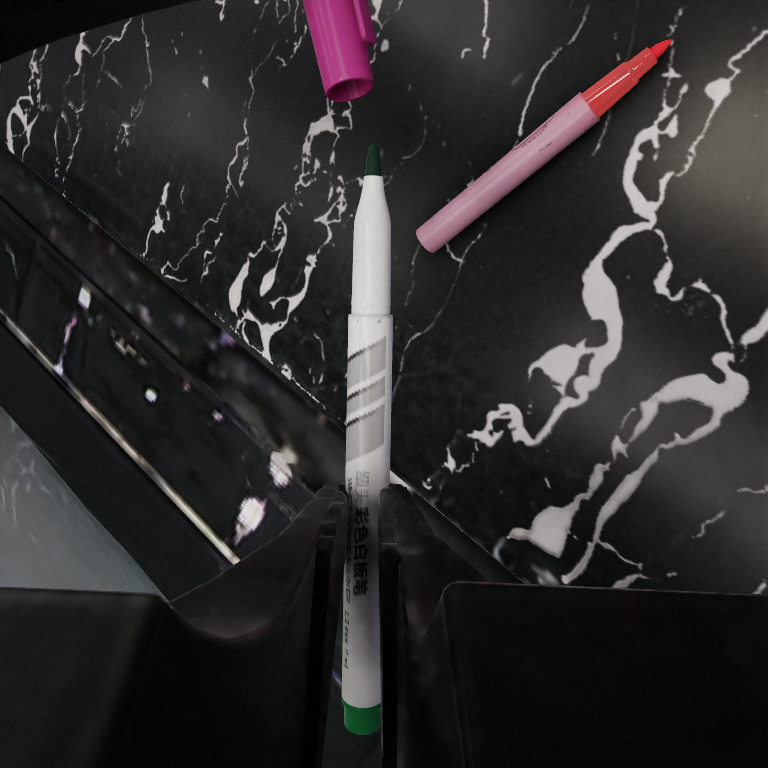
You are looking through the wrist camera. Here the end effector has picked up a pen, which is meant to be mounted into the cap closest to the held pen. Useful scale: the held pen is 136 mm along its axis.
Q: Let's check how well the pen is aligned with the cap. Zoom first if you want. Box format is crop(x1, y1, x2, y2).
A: crop(190, 10, 500, 320)
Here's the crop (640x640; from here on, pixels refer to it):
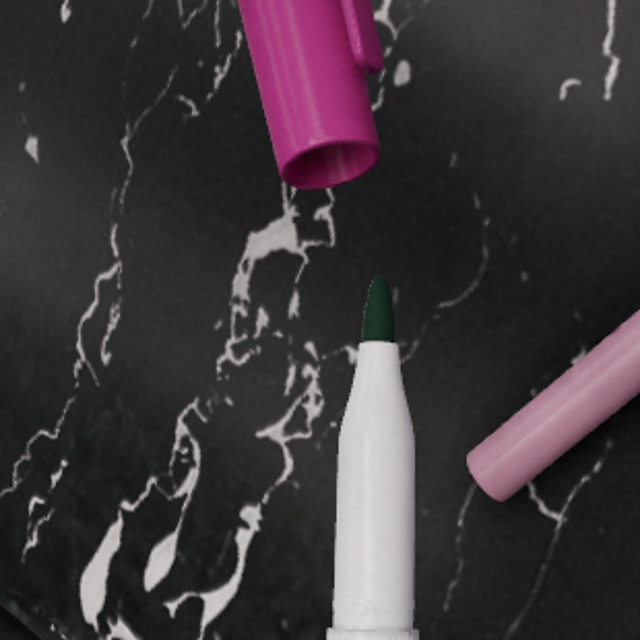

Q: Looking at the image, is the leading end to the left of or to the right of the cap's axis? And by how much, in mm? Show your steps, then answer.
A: Leading end at [380, 275], cap at [330, 165]
Gap along the axis ≈ 13.1 mm
Pushed straight in, it lands at [351, 149]
Its miss has a component of 23.6 px right
Scale that way ≈ 9.69 px/mm
Offset = 23.6 / 9.69 = 2.4 mm
So: 2.4 mm right

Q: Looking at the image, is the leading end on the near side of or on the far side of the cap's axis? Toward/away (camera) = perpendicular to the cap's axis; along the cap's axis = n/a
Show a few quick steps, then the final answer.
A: Leading end at [380, 275], cap at [330, 165]
Gap along the axis ≈ 13.1 mm
Pushed straight in, it lands at [351, 149]
Its miss has a component of 10.1 px to the near side
Scale that way ≈ 4.3 px/mm
Offset = 10.1 / 4.3 = 2.3 mm
So: Near side

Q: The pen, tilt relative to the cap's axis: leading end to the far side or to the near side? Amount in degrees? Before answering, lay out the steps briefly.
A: If it were straight, the pen would be seen about 71° from end-on
It's seen about 78° from end-on
Its back end leans 78 - 71 = 7° to the far side, so its leading end points to the near side
So: 7° to the near side

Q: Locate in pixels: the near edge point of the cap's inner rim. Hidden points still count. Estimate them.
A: [325, 145]

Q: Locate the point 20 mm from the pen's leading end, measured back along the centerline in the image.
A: [376, 474]

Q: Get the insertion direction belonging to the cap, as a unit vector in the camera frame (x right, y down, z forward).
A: [-0.22, -0.97, -0.02]

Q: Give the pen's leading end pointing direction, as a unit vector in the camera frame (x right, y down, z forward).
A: [0.02, -0.99, -0.16]

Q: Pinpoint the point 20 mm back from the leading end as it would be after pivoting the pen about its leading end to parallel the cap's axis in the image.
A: [423, 466]

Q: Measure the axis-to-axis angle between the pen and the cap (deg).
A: 16
